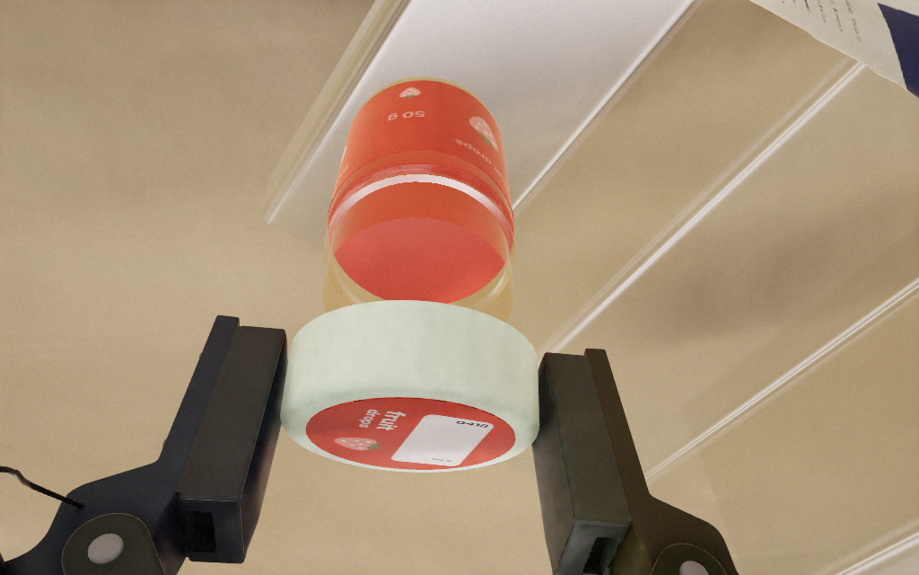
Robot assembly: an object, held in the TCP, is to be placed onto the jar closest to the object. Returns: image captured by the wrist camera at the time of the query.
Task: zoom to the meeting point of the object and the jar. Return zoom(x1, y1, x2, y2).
zoom(230, 160, 630, 560)
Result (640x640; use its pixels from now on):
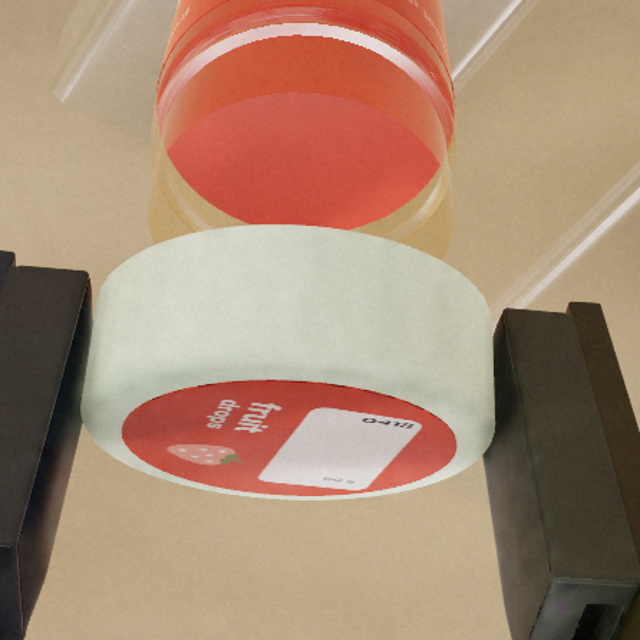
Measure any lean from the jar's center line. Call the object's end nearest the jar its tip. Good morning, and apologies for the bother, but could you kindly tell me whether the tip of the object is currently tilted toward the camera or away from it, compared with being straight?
Toward
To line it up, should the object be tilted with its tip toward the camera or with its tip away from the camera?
Tilt it 20° with its tip away from the camera.
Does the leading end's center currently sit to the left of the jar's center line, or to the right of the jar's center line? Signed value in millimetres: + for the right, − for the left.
+0.1
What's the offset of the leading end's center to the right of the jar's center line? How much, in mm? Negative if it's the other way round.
+0.1
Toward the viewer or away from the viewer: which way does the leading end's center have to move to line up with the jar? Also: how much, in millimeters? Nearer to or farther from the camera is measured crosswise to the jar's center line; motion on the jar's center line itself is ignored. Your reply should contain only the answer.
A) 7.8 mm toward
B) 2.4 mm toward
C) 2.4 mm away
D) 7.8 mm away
B
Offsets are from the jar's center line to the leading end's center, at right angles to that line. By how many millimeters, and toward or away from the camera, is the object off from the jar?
2.4 mm away from the camera.
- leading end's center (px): [296, 322]
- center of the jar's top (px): [301, 223]
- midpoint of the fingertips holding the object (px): [295, 296]
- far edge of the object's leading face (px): [291, 395]
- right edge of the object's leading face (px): [488, 333]
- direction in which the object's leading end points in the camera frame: [0.02, -0.85, 0.53]
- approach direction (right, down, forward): [-0.01, -0.61, 0.79]
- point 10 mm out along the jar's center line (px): [298, 266]
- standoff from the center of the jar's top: 19.4 mm
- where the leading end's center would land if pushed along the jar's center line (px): [301, 235]
